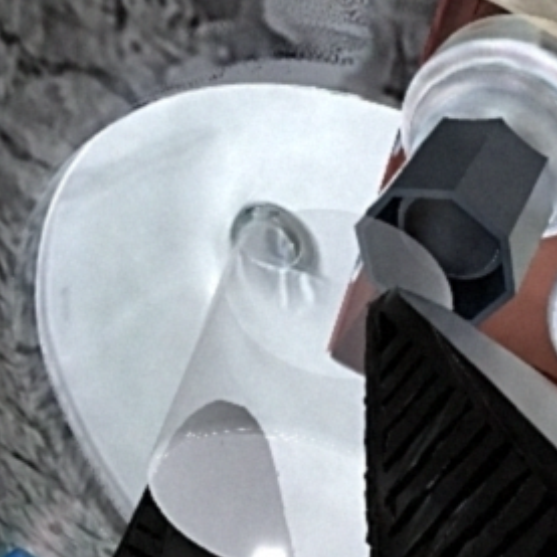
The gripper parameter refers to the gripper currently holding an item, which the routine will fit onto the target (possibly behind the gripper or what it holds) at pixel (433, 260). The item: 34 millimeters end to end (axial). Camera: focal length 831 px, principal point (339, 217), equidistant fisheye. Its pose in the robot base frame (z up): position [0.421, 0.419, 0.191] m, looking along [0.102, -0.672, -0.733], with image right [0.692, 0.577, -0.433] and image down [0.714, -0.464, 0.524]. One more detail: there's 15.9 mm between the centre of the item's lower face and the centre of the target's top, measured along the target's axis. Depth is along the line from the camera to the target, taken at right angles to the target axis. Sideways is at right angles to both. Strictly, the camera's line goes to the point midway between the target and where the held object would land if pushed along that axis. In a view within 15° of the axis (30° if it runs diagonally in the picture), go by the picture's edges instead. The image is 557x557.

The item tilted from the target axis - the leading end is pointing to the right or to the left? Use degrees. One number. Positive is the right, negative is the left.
-16.0
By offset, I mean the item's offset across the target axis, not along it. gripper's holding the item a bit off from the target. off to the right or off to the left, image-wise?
to the left
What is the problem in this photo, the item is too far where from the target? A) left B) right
A
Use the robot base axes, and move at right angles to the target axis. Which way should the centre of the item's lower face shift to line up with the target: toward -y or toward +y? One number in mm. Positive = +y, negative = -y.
4.1
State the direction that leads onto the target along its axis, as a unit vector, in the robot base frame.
[0.00, 0.00, -1.00]
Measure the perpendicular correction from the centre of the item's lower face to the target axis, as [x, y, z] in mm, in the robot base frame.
[7.3, 4.1, 0.0]
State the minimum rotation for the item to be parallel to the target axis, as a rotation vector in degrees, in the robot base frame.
[8, -14, 0]
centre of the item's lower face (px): (336, 301)
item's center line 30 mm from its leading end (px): (291, 485)
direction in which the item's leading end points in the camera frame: [0.16, -0.61, 0.78]
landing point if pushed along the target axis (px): (383, 237)
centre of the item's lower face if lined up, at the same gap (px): (391, 327)
